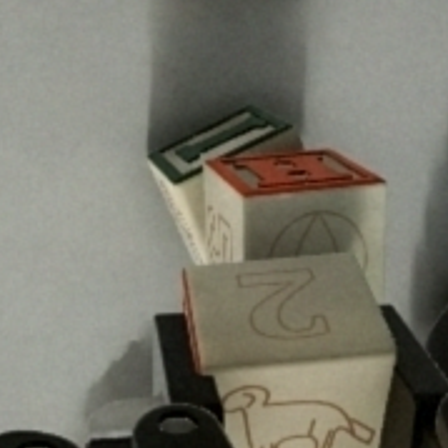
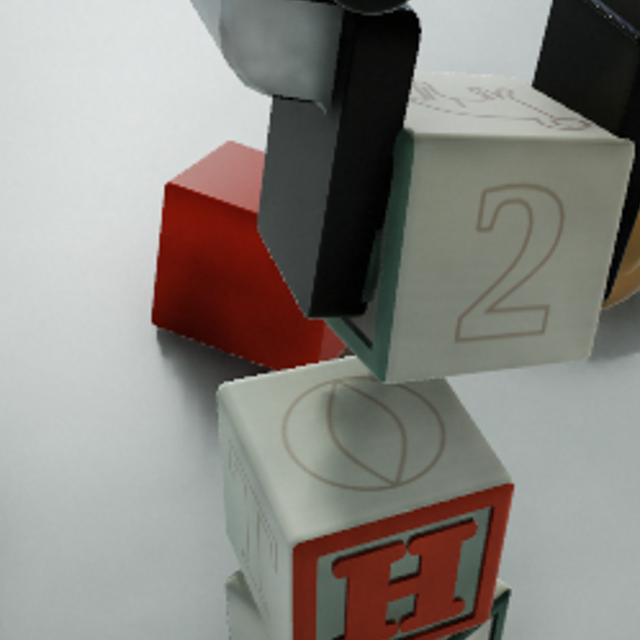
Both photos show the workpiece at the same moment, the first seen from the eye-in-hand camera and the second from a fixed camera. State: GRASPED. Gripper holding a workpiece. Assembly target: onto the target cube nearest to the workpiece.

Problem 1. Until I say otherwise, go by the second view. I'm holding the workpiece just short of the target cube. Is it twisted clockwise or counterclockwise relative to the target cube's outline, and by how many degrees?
Counterclockwise, 2 degrees.

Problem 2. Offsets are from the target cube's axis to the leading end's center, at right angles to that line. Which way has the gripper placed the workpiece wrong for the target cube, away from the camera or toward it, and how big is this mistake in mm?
Away from the camera, 12.3 mm.

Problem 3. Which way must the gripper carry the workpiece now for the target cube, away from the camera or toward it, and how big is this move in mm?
Toward the camera, 12.3 mm.

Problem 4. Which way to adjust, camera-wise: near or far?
Near.

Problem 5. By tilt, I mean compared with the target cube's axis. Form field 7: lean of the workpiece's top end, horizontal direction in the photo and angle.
Right, 2°

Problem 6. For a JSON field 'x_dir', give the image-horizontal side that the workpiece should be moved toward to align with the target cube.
left

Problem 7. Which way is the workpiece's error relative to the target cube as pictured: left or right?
Right

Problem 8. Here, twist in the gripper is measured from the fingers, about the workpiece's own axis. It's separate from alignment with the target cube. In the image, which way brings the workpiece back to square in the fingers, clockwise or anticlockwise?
clockwise

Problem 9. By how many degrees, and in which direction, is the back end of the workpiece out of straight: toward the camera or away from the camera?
14°, away from the camera

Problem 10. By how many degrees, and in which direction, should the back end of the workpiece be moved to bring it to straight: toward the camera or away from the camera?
14°, toward the camera
